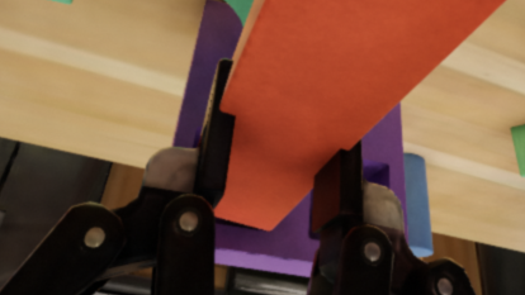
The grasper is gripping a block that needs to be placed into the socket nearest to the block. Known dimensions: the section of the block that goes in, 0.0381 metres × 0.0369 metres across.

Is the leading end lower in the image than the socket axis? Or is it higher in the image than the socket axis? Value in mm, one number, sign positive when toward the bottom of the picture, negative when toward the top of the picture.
3.1
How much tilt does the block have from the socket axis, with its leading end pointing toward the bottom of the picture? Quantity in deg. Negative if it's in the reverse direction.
1
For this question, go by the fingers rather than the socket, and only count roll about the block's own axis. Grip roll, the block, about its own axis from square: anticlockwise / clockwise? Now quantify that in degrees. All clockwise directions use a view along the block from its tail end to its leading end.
clockwise, 6°
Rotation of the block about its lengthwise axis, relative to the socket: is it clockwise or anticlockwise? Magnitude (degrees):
clockwise, 6°
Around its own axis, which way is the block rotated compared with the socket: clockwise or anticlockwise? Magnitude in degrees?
clockwise, 6°
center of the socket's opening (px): [233, 177]
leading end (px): [238, 175]
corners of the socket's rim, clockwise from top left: [197, 125], [280, 142], [272, 232], [178, 217]
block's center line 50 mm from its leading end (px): [269, 126]
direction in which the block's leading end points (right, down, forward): [-0.29, 0.55, 0.79]
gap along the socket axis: 11.8 mm
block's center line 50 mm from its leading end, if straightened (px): [270, 129]
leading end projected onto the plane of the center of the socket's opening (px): [232, 184]
